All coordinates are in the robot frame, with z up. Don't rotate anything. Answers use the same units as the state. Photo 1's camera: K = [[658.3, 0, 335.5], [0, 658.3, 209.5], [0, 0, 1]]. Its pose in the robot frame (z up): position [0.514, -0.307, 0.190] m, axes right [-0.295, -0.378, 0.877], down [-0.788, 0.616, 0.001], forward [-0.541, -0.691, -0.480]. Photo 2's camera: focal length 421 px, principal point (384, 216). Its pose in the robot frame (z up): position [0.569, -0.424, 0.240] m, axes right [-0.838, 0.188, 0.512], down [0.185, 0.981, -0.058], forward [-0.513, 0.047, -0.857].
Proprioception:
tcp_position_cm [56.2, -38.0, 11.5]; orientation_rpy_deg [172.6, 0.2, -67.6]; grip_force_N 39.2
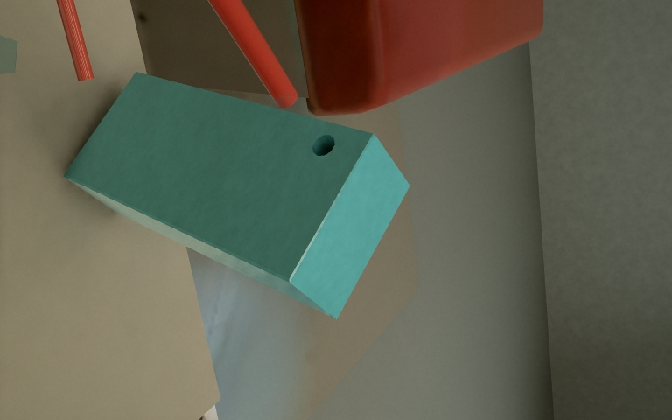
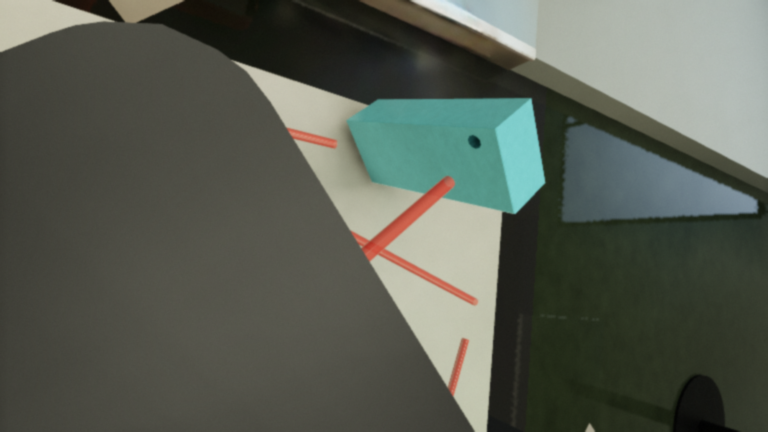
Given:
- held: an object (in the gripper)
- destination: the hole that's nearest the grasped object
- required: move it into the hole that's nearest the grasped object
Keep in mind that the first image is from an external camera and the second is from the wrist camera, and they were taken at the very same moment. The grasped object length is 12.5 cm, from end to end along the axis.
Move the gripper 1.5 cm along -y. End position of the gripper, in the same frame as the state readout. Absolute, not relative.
[56.2, -39.5, 11.5]
